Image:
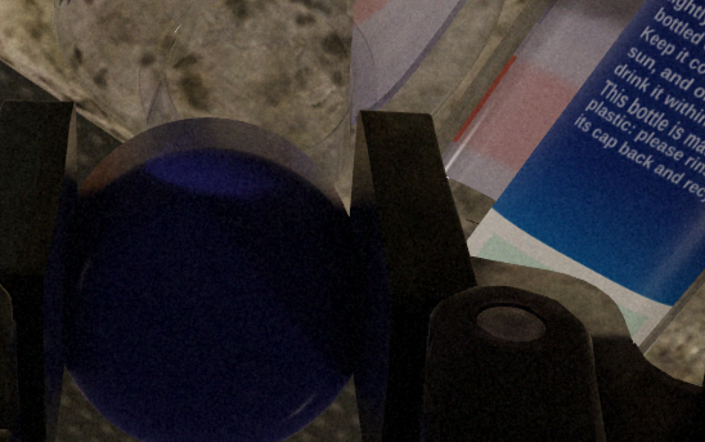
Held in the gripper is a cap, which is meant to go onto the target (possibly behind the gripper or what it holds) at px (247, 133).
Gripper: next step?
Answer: Tilt the cap's back end 4° to the left and 17° further from the camera, pivoting on its leading end. Shift the cap 1 mm to the right. Then guide it straight on.
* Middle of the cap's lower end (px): [207, 261]
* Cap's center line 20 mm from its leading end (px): [210, 316]
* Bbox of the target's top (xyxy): [147, 39, 350, 223]
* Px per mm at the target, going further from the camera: 7.2
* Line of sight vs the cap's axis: 15°
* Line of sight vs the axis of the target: 26°
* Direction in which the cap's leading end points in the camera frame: [0.04, -0.16, 0.99]
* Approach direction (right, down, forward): [0.17, -0.41, 0.90]
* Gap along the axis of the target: 32 mm
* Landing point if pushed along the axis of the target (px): [235, 134]
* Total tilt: 17°
